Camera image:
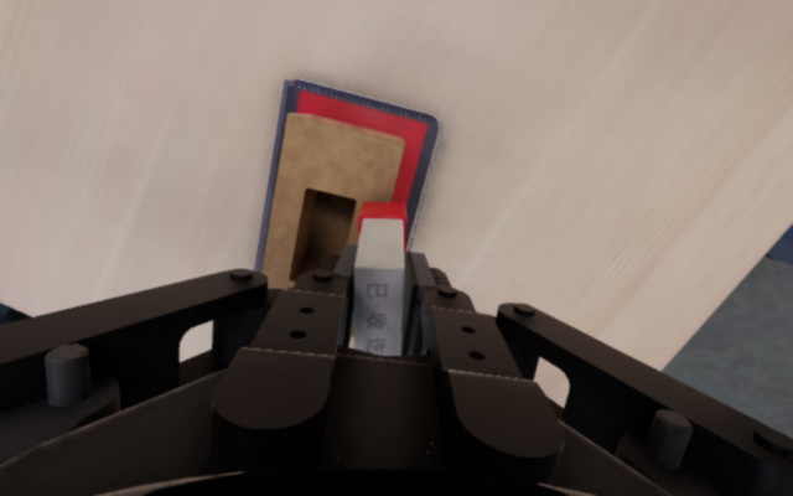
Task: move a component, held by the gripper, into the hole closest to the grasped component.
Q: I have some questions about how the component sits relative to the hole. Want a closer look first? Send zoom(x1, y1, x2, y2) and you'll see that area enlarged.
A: zoom(230, 90, 560, 420)
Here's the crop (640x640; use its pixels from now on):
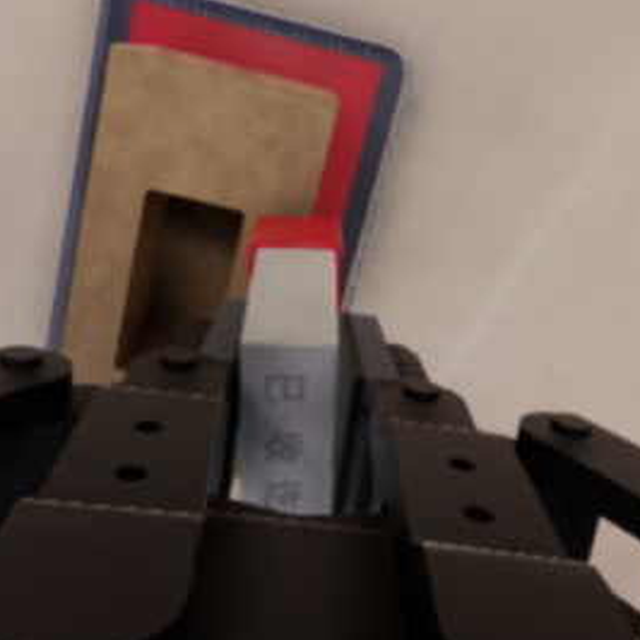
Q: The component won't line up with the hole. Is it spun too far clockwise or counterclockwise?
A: It's spun 12.3° too far counterclockwise.
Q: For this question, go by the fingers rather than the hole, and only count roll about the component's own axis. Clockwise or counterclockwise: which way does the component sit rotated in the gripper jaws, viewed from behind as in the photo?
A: Counterclockwise
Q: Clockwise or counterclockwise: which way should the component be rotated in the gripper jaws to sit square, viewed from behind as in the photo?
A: Clockwise
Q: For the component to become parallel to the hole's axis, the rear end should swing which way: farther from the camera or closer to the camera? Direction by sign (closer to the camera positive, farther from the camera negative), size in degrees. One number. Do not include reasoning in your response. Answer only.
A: 1.5
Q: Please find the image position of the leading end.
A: (296, 302)
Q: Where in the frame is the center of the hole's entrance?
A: (177, 292)
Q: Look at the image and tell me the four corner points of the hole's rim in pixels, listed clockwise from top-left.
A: (146, 188), (245, 212), (205, 389), (112, 368)
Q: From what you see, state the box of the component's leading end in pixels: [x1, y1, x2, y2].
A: [255, 215, 339, 383]
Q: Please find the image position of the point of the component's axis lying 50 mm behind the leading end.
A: (289, 404)
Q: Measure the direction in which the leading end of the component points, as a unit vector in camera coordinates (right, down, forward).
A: [-0.01, -0.33, 0.95]
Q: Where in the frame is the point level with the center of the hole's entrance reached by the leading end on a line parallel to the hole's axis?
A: (296, 298)
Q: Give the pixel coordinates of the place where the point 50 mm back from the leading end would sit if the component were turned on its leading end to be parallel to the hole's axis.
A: (292, 397)
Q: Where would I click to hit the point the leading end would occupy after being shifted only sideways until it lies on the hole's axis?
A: (175, 296)
